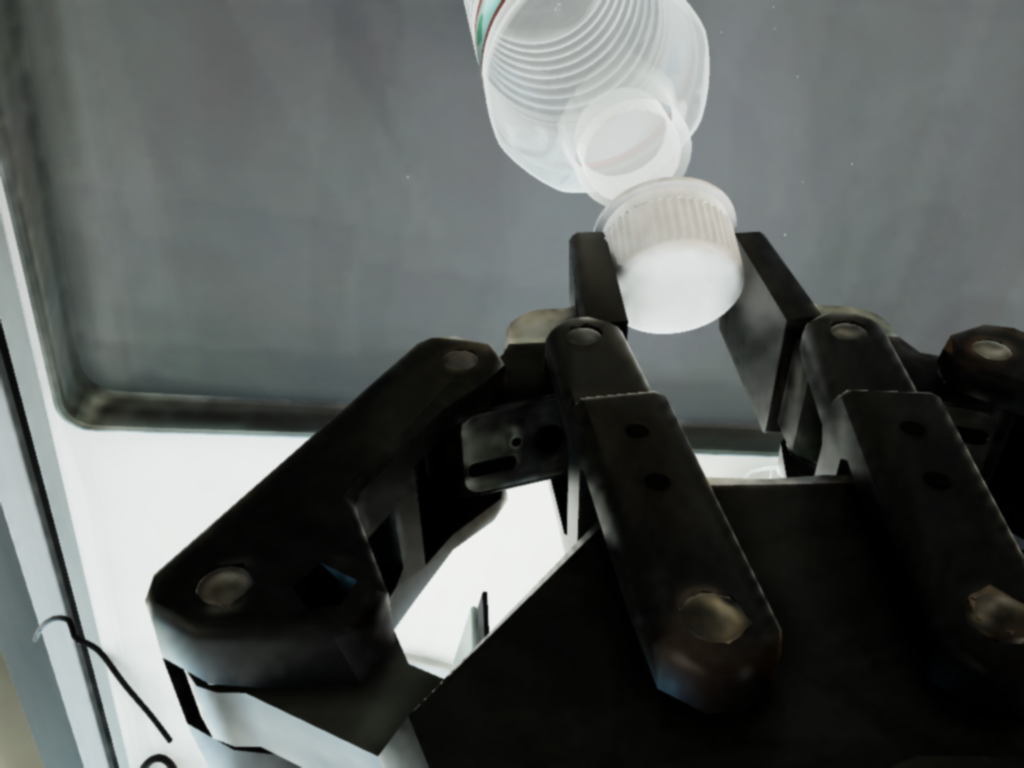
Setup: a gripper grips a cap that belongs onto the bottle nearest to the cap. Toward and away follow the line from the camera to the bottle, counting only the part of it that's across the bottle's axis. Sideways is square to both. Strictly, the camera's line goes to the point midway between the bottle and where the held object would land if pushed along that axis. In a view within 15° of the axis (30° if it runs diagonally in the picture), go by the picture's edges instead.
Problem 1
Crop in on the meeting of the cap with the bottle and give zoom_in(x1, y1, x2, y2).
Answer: zoom_in(510, 40, 780, 310)
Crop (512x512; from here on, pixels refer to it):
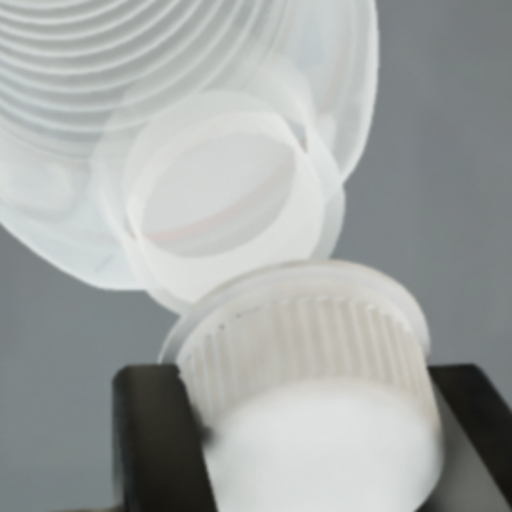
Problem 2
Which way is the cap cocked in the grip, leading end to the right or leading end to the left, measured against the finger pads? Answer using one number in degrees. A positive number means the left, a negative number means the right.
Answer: 1
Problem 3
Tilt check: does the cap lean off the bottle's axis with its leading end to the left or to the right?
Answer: Right
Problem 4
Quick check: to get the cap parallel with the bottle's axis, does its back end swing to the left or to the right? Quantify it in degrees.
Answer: Right, 10°
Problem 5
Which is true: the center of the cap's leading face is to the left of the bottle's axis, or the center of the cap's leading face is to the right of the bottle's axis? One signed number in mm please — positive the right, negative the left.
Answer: -0.5
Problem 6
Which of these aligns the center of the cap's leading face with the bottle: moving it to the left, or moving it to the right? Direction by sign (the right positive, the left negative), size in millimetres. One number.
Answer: 0.5
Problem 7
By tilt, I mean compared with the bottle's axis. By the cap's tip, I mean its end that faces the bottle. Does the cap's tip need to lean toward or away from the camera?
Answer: It needs to lean away from the camera.
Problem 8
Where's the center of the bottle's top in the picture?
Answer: [232, 223]
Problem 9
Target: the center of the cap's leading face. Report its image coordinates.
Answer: [291, 359]
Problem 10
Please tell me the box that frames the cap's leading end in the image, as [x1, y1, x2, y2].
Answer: [157, 255, 426, 450]
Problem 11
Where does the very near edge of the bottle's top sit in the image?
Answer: [194, 144]
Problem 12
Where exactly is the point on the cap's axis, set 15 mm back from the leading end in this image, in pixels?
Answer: [311, 469]
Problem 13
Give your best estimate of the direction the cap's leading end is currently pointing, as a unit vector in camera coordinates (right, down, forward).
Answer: [-0.03, -0.81, 0.58]
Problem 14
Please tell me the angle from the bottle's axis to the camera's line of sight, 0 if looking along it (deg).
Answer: 28°
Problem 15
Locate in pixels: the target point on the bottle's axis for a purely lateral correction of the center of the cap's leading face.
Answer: [297, 361]
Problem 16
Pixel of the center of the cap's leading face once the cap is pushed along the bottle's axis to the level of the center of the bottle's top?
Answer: [226, 221]
